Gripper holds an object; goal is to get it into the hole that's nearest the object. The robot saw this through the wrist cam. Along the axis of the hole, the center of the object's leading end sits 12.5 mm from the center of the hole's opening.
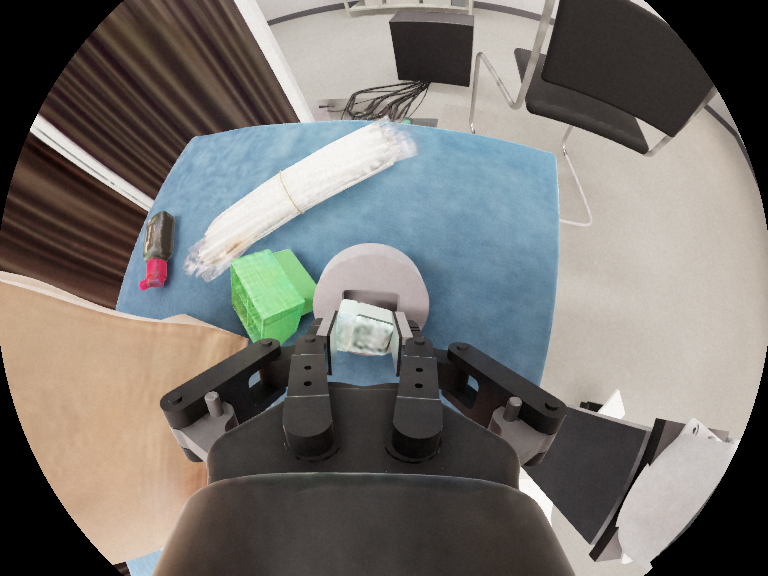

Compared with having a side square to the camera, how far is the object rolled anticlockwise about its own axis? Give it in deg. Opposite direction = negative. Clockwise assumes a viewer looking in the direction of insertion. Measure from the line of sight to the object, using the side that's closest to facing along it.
-11
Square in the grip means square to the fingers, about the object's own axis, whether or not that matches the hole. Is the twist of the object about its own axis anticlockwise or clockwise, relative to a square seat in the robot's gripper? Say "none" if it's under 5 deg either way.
clockwise
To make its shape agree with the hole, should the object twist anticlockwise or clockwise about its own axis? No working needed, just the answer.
anticlockwise
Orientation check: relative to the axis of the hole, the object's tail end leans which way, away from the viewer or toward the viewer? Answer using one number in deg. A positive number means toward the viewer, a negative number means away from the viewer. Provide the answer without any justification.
4
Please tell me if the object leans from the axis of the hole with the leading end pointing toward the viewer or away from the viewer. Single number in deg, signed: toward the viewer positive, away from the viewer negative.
-4
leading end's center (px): (364, 320)
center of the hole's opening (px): (371, 310)
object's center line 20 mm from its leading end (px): (363, 337)
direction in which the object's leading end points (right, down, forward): [-0.05, -0.36, 0.93]
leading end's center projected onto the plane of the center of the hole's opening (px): (364, 310)
